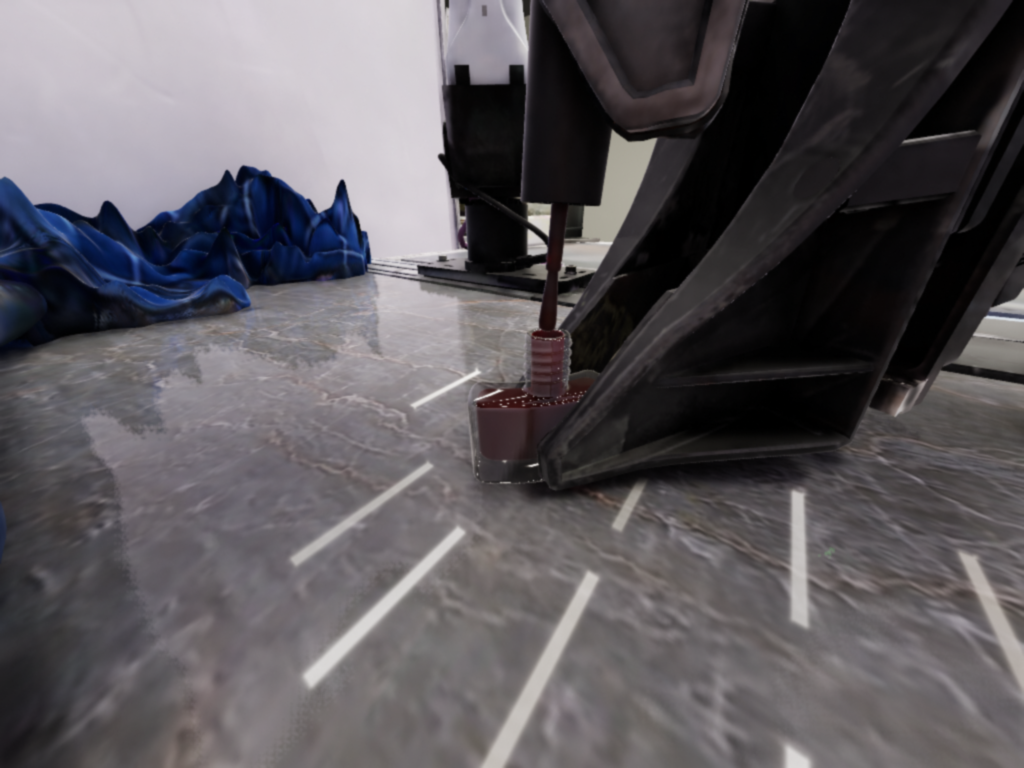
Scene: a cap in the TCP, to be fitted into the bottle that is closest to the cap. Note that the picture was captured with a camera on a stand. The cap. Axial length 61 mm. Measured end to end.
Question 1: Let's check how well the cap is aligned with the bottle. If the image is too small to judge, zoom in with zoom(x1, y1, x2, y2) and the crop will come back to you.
zoom(440, 210, 650, 420)
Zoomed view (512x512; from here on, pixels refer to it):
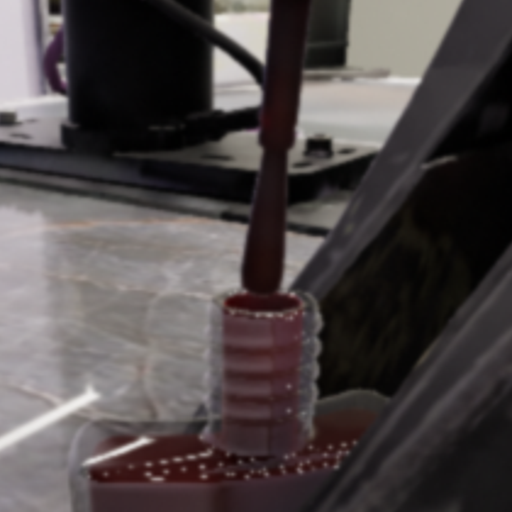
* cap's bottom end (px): (260, 291)
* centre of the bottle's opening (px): (263, 301)
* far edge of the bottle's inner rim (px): (263, 290)
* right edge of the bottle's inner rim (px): (300, 302)
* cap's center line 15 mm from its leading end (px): (277, 120)
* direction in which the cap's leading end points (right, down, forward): [-0.05, 0.88, 0.47]
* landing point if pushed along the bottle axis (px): (259, 317)
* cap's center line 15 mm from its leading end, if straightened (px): (266, 119)
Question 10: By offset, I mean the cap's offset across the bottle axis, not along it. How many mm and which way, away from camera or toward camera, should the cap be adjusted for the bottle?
4.6 mm away from the camera.
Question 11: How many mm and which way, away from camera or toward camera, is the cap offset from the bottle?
4.6 mm toward the camera.
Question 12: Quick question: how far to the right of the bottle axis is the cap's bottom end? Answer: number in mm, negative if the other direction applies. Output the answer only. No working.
-0.3
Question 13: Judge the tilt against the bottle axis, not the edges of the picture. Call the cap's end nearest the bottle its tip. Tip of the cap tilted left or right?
Left
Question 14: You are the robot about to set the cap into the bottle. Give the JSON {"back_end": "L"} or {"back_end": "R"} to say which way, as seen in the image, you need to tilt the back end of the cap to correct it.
{"back_end": "L"}
